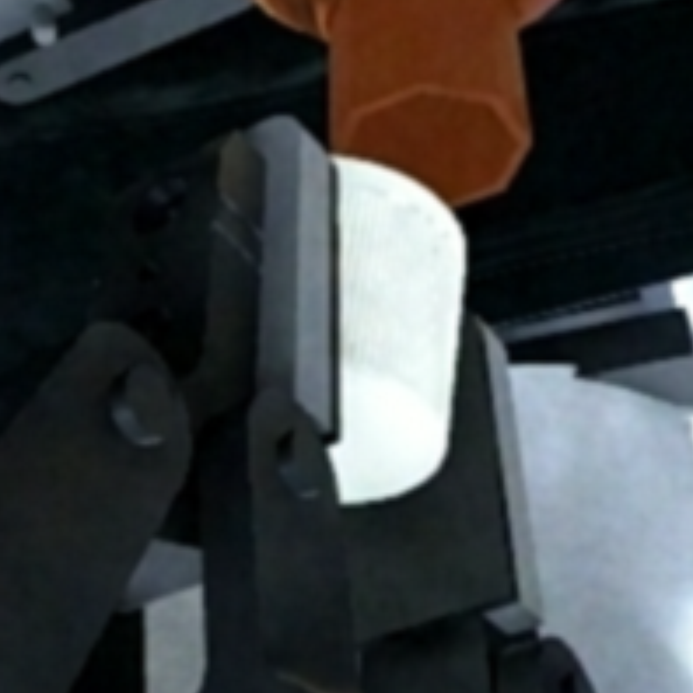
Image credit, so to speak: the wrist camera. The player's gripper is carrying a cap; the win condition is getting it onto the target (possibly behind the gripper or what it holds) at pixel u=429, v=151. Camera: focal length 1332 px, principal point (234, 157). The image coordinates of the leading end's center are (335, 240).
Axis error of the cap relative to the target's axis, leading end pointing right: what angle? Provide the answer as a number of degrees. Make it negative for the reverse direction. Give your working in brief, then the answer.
Leading end at (335, 240)
10 mm back along its center line: (322, 313)
If it were straight, that would be at (335, 314)
The difference has a component of 13.2 px left
At about 9.3 px/mm, that's 13.2 / 9.3 = 1.4 mm
Its back end leans asin(1.4 / 10) = 8° that way, so its leading end points right
Answer: 8
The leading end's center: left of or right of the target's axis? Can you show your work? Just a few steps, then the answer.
Leading end at (335, 240), target at (429, 151)
Gap along the axis ≈ 11.9 mm
Pushed straight on, it lands at (334, 160)
Its miss has a component of 94.9 px left
Scale that way ≈ 8.56 px/mm
Offset = 94.9 / 8.56 = 11.1 mm
Answer: Left
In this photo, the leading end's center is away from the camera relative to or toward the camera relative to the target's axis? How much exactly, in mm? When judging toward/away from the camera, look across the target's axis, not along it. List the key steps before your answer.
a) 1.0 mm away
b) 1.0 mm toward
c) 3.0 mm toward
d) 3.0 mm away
Leading end at (335, 240), target at (429, 151)
Gap along the axis ≈ 11.9 mm
Pushed straight on, it lands at (334, 160)
Its miss has a component of 5.4 px away from the camera
Scale that way ≈ 5.57 px/mm
Offset = 5.4 / 5.57 = 1.0 mm
Answer: a
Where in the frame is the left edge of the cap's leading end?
(209, 229)
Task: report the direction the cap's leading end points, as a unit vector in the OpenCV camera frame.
[0.19, -0.74, 0.64]
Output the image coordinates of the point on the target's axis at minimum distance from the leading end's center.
(434, 232)
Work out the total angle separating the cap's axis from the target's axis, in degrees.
8°
